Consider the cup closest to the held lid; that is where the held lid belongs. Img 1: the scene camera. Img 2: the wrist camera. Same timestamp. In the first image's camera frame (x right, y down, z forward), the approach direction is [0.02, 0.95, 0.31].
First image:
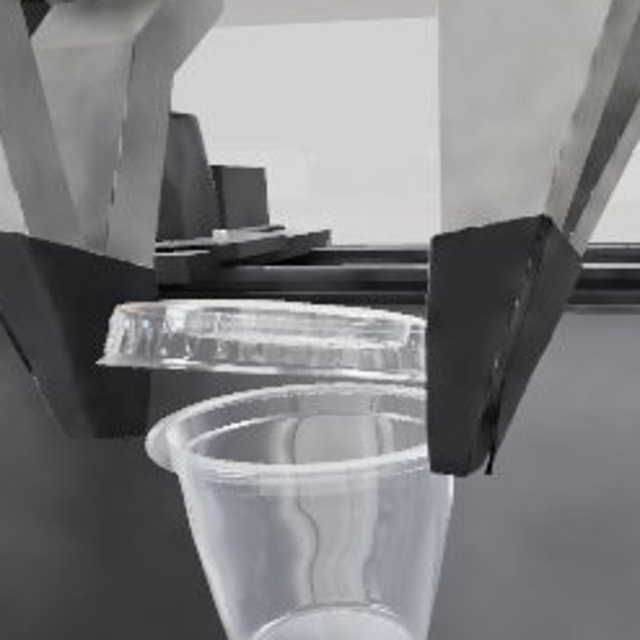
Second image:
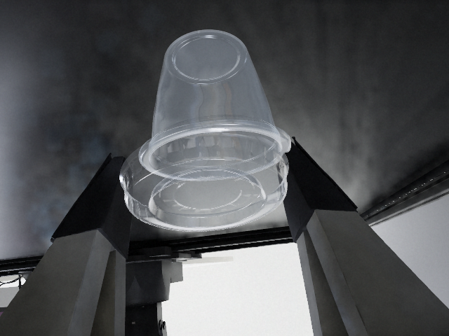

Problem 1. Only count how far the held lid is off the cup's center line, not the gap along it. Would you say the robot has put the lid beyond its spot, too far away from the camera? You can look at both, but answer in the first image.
Yes

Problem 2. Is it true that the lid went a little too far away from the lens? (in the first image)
Yes

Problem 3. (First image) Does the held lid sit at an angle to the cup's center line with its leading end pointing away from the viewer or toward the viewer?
Toward

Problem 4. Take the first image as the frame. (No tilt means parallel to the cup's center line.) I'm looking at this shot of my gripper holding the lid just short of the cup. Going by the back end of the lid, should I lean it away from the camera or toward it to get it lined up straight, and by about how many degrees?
Toward the camera, 12°

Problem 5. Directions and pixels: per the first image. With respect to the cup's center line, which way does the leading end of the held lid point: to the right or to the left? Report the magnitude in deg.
6° left
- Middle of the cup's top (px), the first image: [317, 418]
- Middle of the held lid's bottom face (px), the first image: [289, 374]
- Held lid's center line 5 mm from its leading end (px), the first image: [291, 336]
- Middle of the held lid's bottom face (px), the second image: [206, 180]
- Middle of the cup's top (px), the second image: [216, 159]
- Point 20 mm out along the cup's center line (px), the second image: [223, 228]
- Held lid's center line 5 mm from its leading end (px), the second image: [207, 196]
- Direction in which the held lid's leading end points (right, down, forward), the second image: [-0.10, -0.84, 0.53]
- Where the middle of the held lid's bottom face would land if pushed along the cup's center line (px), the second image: [204, 161]
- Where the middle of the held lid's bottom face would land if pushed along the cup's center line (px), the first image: [293, 417]

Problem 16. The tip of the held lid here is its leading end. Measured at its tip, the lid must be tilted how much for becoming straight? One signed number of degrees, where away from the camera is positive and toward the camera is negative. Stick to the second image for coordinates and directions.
-13°
